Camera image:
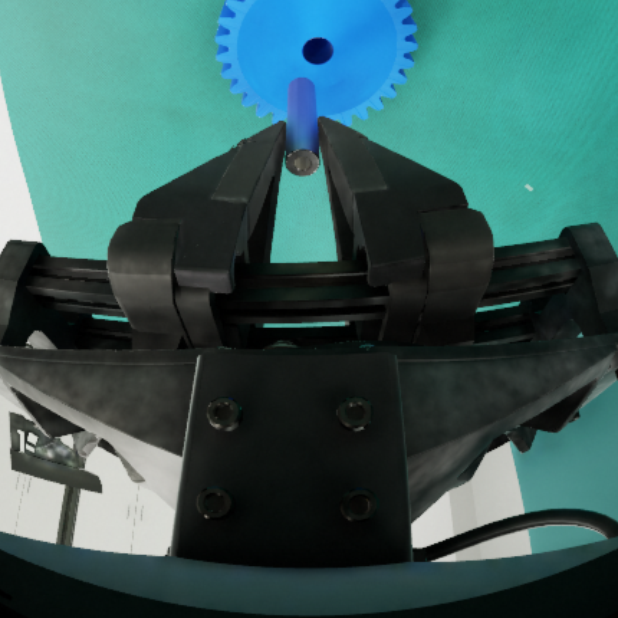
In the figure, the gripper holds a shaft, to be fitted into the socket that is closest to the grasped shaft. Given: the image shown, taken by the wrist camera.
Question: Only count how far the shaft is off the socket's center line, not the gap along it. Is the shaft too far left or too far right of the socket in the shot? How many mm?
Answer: Left, 9.0 mm
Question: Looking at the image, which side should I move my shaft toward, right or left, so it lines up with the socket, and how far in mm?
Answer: Right, 9.0 mm
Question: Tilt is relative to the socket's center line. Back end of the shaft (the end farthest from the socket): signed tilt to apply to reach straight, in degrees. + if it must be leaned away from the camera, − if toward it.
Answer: 4°
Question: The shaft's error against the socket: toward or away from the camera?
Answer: Away
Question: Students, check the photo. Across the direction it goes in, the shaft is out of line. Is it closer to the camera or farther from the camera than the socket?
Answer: Farther
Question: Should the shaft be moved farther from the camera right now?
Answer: No
